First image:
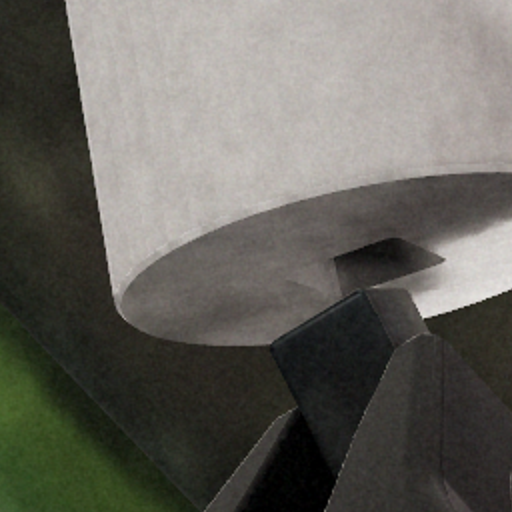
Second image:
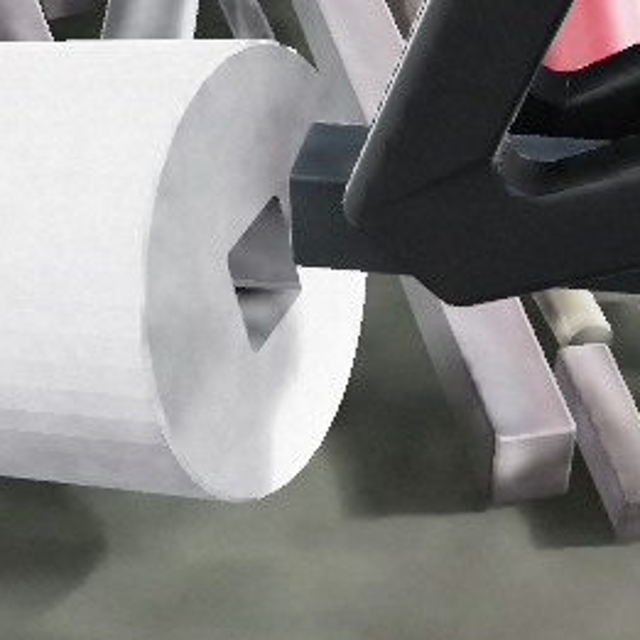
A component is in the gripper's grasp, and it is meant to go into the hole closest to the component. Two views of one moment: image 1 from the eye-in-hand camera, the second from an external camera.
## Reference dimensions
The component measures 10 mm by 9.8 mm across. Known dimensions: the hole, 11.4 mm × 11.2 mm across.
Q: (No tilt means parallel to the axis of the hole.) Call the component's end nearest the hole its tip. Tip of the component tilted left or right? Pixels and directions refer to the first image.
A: Left
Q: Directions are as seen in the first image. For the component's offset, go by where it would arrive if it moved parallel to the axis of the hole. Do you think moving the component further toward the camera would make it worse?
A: Yes
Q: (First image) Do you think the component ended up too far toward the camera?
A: Yes
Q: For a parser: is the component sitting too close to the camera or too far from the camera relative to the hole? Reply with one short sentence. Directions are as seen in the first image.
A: It is too close to the camera.
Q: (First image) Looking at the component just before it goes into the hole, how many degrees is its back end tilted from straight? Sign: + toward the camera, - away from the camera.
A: -5°
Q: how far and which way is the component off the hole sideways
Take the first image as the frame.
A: 3 mm left
